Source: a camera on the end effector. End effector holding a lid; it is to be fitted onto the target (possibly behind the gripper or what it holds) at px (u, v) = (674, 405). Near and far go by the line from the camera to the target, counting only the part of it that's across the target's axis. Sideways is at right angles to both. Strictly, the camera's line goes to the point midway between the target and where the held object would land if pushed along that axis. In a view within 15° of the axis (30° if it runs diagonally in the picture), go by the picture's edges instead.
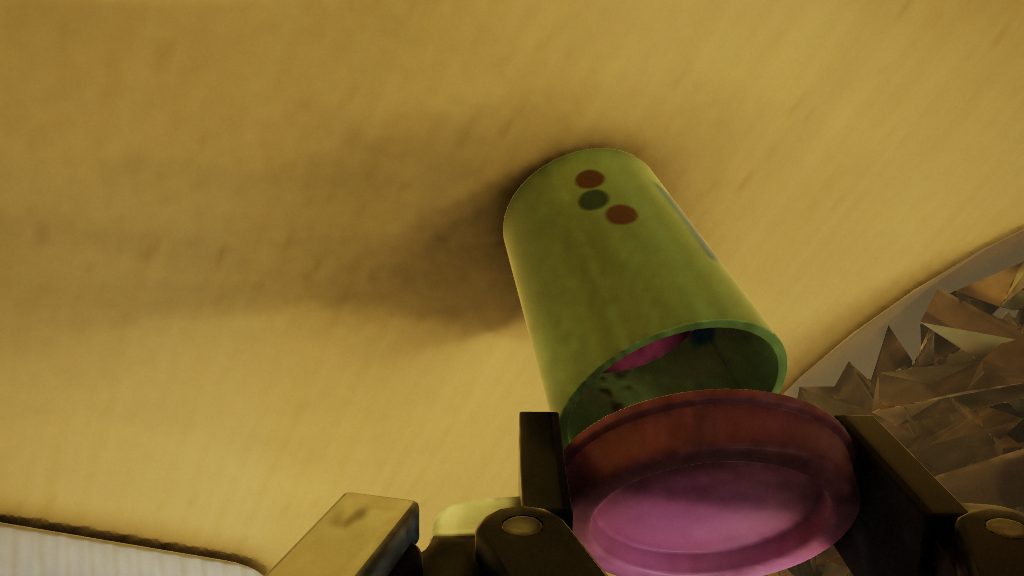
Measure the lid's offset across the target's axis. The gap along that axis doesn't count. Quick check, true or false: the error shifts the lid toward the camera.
True

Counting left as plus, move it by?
-0.9 mm

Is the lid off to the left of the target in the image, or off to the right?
It's off to the left.

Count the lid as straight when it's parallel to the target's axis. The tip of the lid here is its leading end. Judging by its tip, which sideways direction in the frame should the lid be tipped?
Left

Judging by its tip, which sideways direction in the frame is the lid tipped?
Right
